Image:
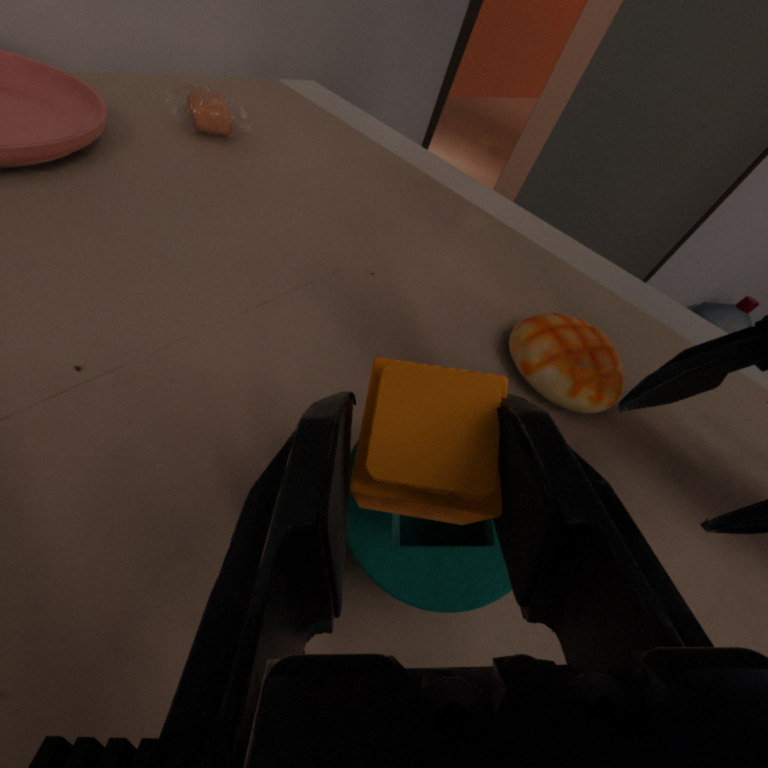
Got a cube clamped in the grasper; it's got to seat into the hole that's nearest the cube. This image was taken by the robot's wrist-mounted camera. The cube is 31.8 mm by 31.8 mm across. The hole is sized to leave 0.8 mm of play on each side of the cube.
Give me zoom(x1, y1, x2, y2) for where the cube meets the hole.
zoom(280, 360, 560, 640)
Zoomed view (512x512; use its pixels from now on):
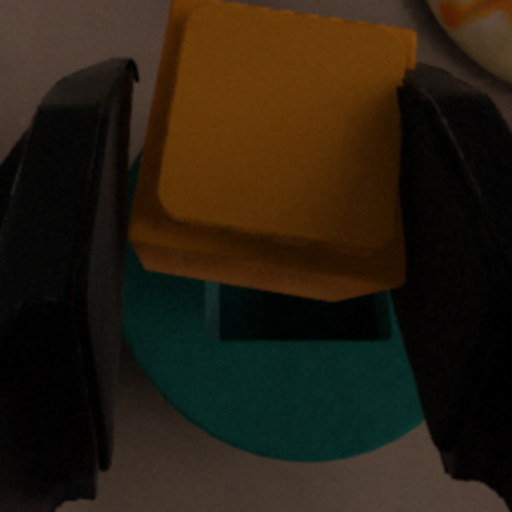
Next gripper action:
Tilt the cube's tail end 9° left, pivoting on its leading end. Turn it 9° counterclockwise, as seen from its tail end. Shift the cube 6.2 mm right and 7.0 mm down in the image. Then guide it straight in.
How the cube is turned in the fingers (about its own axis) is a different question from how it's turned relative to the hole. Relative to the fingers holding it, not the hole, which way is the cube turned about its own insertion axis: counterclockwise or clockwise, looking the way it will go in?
Clockwise
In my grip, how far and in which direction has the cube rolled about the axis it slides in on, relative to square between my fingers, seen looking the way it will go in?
9° clockwise
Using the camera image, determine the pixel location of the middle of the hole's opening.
(292, 245)
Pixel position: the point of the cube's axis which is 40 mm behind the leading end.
(282, 124)
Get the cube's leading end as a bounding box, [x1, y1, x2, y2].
[142, 86, 352, 302]
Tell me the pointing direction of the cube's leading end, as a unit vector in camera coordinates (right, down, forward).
[-0.01, 0.38, 0.93]
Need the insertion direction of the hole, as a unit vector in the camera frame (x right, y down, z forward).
[0.14, 0.39, 0.91]
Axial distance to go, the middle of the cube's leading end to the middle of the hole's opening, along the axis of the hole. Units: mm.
Unclear when looking along the axis: roughly 9 to 24 mm. A look from the side would settle it.
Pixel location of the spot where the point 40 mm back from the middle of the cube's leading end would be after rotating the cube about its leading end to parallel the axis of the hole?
(231, 119)
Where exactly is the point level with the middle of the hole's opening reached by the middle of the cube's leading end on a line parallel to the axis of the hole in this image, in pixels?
(257, 208)
